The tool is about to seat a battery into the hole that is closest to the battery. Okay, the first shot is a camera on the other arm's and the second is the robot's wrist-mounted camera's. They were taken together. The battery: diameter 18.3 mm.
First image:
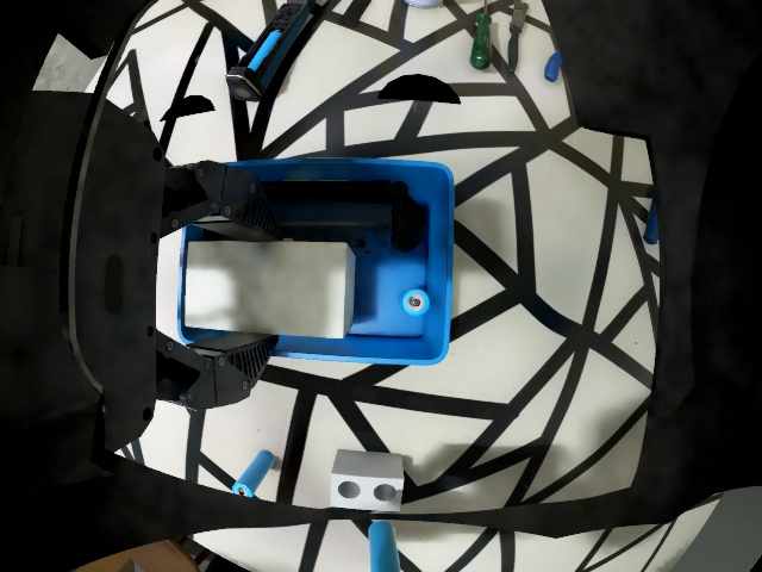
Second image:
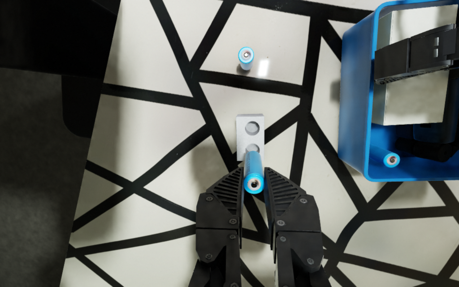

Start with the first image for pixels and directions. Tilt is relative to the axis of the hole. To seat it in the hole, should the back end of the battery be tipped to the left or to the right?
left
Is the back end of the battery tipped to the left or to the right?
right
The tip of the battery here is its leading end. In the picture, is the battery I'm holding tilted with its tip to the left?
Yes
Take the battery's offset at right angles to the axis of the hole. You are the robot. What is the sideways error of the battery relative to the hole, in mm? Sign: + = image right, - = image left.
-3 mm
